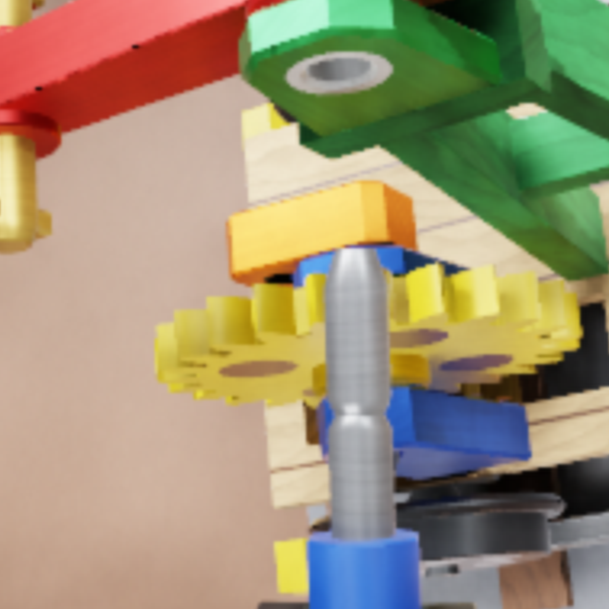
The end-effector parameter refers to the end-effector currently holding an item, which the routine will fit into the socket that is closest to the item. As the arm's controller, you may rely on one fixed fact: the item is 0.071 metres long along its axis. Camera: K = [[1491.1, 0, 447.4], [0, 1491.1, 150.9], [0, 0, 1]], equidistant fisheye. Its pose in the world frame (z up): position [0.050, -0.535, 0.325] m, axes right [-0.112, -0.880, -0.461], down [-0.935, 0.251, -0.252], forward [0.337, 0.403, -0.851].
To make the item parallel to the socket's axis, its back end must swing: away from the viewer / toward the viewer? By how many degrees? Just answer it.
Toward, 13.3°
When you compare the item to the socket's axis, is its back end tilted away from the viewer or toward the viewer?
Away
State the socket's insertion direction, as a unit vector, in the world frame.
[1.00, 0.00, 0.01]
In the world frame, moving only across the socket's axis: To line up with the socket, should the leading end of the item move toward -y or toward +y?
-y
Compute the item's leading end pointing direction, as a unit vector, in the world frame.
[0.97, -0.18, 0.17]
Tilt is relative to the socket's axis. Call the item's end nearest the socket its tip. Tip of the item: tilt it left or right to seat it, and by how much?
Left by 4.3°
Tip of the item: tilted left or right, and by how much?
Right by 4.3°
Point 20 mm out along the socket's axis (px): (355, 243)
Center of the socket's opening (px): (338, 72)
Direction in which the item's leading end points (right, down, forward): [-0.03, -0.99, 0.11]
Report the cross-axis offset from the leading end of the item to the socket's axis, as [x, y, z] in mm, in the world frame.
[0.0, -1.0, 1.6]
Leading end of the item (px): (355, 249)
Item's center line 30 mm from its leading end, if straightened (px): (383, 523)
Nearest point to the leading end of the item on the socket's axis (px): (355, 244)
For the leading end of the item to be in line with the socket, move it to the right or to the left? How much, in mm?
Right, 0.1 mm
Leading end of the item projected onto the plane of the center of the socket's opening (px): (338, 79)
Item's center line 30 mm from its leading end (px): (363, 523)
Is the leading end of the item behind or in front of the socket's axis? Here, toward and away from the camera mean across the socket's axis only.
Behind
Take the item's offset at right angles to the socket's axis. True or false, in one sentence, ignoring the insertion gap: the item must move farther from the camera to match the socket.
False, it must not move farther from the camera.
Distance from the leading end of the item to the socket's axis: 1.9 mm
